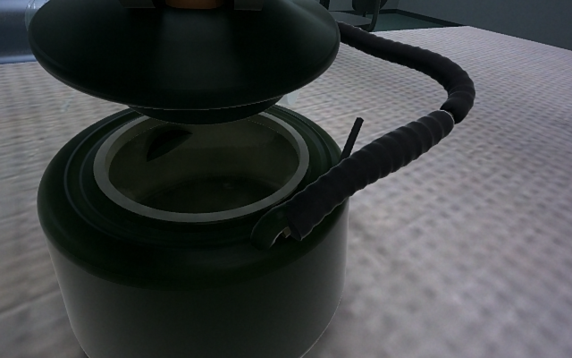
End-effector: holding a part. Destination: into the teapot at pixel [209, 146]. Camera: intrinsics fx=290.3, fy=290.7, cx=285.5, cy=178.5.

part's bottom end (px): (206,71)
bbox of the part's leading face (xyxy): [112, 34, 290, 125]
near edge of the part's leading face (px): (212,125)
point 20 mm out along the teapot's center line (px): (202,79)
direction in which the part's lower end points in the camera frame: [-0.09, 0.66, 0.75]
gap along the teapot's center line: 21.8 mm
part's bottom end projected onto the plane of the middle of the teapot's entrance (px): (212,146)
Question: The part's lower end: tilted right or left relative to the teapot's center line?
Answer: right
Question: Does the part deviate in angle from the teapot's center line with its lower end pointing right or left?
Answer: right
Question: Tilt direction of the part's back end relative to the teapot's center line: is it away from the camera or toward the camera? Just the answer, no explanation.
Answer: toward
